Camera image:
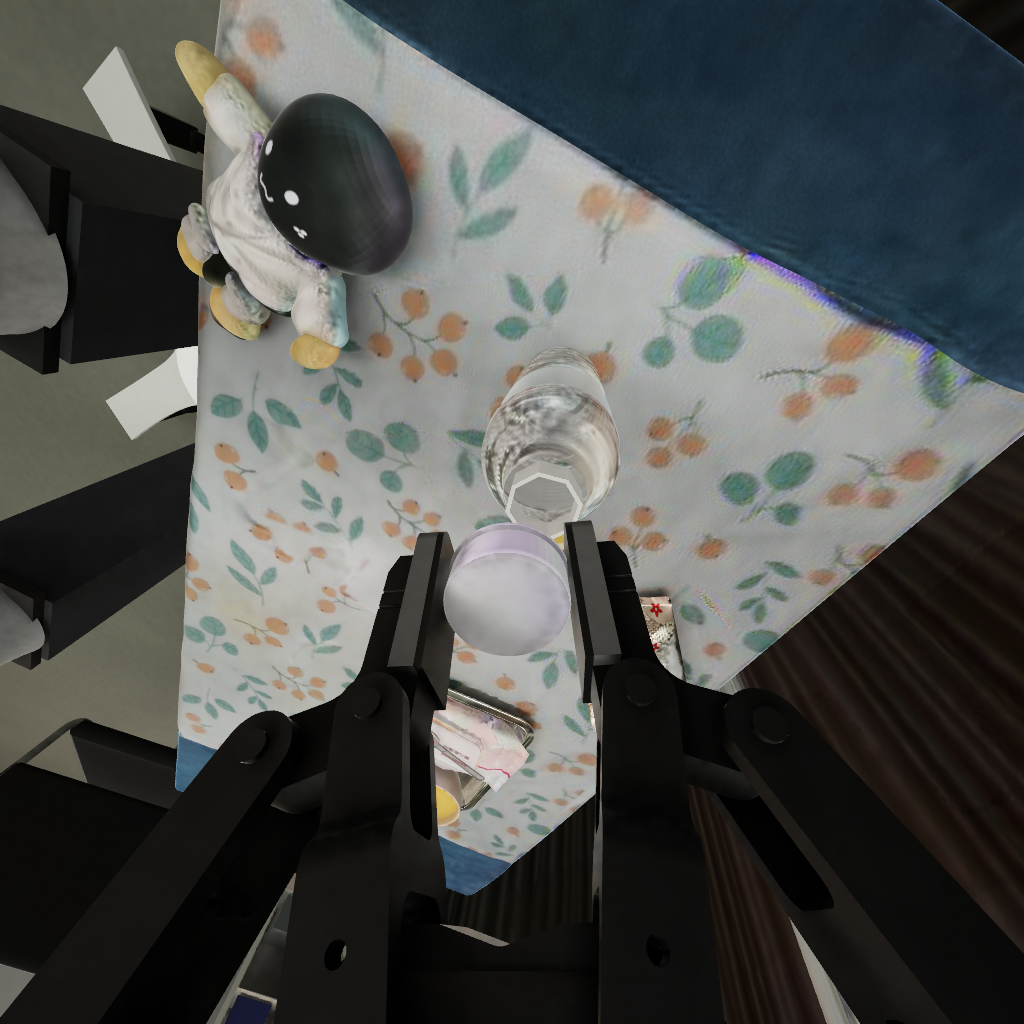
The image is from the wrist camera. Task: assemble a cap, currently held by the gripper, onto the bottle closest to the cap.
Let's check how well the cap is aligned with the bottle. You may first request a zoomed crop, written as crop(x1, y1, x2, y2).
crop(410, 420, 620, 630)
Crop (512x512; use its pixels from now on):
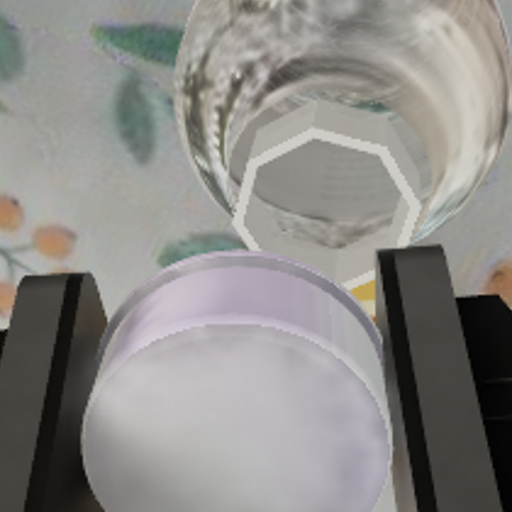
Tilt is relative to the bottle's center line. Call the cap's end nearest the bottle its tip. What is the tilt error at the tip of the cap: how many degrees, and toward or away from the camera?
5.6° away from the camera
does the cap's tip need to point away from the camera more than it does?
no
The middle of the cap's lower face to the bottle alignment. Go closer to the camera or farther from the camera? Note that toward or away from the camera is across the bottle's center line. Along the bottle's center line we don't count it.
Closer
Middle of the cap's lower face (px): (242,381)
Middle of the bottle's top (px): (325,215)
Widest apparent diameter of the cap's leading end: 293 px
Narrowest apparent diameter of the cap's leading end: 250 px
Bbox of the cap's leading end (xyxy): [96, 248, 389, 499]
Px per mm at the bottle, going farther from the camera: 6.5
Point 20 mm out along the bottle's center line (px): (315,293)
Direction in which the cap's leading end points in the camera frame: [0.03, -0.40, 0.92]
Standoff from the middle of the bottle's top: 35 mm
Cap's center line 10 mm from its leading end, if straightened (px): (229,442)
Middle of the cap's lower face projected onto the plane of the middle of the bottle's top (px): (275,226)
